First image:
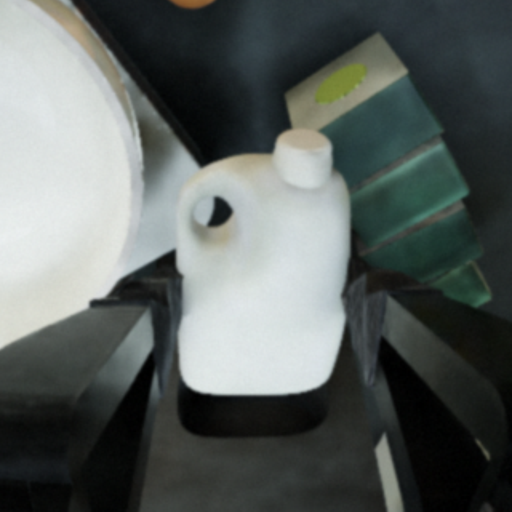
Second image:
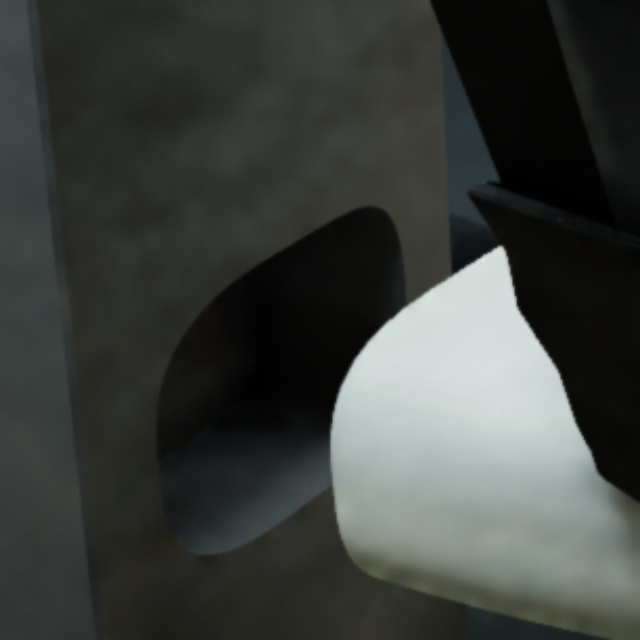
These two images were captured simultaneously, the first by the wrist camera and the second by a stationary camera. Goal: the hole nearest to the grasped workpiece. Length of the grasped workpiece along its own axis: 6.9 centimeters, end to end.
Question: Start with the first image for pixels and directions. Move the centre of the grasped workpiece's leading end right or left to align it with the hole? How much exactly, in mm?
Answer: 0.0 mm
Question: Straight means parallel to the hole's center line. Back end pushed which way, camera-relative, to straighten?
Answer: Away from the camera.
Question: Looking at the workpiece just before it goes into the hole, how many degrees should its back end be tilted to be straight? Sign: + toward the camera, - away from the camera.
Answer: -2°
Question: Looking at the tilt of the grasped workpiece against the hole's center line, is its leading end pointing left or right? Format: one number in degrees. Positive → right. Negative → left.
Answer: -1
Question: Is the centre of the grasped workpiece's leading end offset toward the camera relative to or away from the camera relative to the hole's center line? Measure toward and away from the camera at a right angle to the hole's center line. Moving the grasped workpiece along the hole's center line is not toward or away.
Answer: toward
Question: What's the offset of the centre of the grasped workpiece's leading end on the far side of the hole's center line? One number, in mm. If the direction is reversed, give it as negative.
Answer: -1.8
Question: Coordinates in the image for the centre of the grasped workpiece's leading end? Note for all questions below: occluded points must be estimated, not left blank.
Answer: (255, 358)
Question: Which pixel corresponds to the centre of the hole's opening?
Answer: (253, 397)
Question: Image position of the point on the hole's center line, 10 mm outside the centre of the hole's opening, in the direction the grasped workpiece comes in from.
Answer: (254, 374)
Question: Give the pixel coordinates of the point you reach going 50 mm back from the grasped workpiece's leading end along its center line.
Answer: (268, 210)
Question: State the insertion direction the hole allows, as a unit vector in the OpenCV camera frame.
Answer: [-0.02, 0.75, 0.66]
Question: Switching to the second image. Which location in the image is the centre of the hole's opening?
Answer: (289, 382)
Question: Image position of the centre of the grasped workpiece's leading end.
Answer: (446, 405)
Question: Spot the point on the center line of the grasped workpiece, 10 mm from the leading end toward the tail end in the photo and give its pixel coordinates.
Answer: (536, 423)
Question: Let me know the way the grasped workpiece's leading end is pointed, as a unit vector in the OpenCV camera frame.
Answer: [-0.69, -0.13, 0.71]
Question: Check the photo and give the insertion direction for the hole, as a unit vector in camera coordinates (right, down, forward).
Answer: [-0.71, -0.16, 0.69]
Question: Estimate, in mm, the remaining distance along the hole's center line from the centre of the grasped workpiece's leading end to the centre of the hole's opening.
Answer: 18.7 mm
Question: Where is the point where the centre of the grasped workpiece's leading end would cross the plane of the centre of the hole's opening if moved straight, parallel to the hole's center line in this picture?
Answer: (289, 367)
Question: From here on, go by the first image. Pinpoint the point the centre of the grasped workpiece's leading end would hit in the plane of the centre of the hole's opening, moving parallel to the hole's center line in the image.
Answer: (252, 401)
